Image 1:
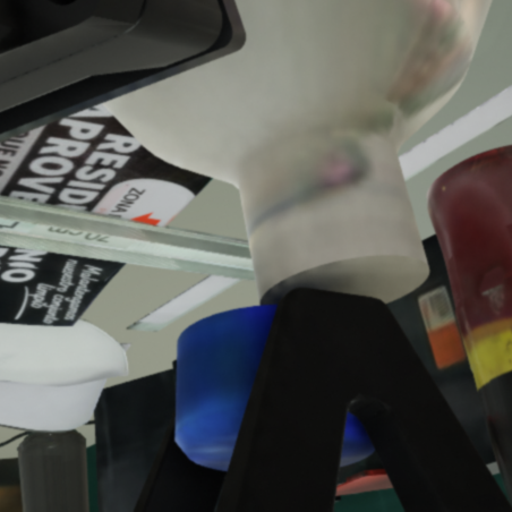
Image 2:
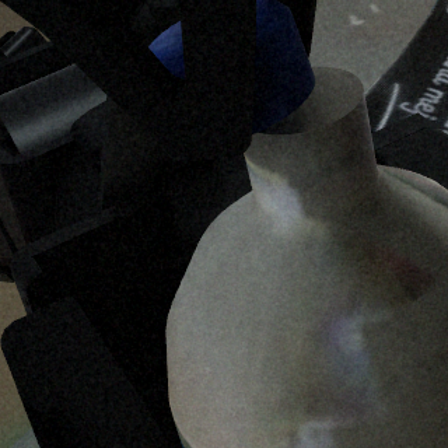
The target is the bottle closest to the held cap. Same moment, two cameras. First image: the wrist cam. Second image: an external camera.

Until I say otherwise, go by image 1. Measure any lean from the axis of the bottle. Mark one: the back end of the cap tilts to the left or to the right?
left

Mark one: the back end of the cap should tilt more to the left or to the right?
right

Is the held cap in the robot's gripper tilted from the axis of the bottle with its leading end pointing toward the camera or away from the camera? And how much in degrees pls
6° away

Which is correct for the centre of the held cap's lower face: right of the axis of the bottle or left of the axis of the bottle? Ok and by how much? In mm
11.0 mm left

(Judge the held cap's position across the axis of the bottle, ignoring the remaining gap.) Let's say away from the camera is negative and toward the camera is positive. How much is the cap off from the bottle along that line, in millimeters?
-4.1 mm

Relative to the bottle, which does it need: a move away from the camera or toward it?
toward

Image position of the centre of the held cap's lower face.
(276, 344)

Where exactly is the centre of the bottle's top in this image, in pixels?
(344, 290)

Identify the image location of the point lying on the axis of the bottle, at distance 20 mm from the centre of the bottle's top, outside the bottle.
(377, 434)

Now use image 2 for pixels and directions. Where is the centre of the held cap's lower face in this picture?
(240, 104)

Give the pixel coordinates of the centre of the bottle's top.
(298, 99)

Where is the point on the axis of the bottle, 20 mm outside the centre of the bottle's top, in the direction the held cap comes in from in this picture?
(278, 2)

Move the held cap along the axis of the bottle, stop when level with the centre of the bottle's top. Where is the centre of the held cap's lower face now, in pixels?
(245, 125)

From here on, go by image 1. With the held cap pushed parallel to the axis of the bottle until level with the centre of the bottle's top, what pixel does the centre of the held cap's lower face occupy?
(271, 314)
